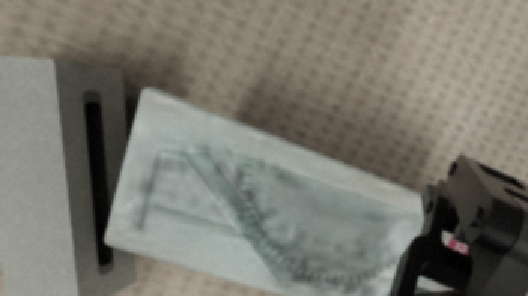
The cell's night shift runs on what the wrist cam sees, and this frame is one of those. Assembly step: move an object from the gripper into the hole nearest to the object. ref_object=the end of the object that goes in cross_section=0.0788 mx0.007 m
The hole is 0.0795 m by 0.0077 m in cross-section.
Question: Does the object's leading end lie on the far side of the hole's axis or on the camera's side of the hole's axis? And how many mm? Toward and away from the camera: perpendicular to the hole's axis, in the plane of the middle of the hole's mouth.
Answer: Camera's side, 9 mm

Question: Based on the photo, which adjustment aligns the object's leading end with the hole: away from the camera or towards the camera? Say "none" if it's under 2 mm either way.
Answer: Away

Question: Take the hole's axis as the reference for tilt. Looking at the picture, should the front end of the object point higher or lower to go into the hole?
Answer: lower

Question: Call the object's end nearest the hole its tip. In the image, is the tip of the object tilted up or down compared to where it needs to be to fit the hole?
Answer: up

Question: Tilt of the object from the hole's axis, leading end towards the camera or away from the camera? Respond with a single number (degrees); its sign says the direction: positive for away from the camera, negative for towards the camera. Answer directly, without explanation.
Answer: -22.8

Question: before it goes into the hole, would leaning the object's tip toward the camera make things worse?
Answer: yes

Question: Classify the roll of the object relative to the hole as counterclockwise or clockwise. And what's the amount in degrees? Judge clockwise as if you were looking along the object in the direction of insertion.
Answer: Counterclockwise, 3.7°

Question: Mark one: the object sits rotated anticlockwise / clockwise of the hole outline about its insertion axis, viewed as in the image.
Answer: anticlockwise

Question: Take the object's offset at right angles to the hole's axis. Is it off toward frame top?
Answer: Yes

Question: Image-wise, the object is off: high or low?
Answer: High

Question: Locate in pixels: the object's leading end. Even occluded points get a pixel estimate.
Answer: (123, 168)

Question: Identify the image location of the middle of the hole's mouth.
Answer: (99, 186)

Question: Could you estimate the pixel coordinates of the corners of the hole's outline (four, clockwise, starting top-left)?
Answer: (84, 101), (100, 101), (113, 261), (99, 267)

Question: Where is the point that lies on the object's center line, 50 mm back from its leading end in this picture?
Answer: (235, 207)

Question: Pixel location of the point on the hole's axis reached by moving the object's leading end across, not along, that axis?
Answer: (136, 191)

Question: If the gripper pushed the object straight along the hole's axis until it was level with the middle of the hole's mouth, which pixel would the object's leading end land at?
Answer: (85, 163)
